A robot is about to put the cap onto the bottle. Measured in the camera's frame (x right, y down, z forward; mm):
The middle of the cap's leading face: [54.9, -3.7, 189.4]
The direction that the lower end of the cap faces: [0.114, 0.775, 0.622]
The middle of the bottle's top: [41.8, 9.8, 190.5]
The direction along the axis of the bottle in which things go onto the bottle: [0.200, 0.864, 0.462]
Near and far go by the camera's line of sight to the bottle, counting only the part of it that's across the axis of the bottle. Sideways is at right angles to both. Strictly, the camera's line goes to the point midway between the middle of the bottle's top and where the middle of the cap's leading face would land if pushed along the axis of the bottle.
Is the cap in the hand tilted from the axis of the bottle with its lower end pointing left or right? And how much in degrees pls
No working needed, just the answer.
Left, 7°
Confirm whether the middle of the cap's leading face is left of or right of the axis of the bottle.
Right
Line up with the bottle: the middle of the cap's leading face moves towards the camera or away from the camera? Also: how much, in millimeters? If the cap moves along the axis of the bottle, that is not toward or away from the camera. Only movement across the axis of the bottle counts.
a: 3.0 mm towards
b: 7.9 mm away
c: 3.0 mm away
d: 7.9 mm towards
d
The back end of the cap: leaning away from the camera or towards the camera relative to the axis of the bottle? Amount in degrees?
Towards, 10°
